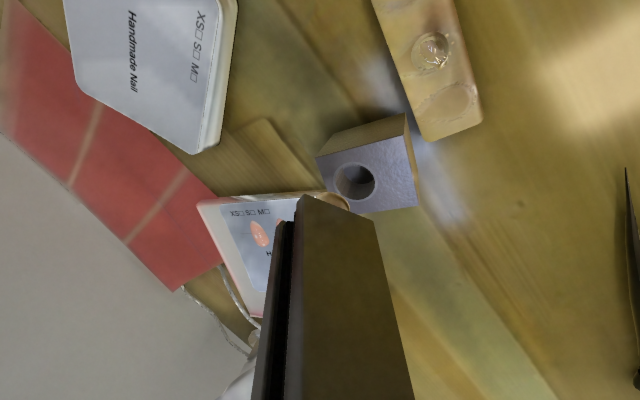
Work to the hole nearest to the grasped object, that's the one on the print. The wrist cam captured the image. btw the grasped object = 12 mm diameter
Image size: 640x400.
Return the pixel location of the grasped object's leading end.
[331, 207]
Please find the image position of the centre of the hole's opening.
[354, 182]
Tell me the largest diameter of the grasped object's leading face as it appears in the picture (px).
38 px
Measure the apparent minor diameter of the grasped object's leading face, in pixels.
28 px
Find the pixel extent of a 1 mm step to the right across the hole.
2.6
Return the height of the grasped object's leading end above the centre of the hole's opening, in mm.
21.9 mm
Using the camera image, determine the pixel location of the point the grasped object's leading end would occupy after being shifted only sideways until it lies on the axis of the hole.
[342, 214]
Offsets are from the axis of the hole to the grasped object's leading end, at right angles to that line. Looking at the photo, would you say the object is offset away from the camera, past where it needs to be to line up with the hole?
No
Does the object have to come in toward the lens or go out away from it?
out
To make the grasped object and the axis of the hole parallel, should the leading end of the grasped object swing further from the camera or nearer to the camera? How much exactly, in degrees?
Further, 5°
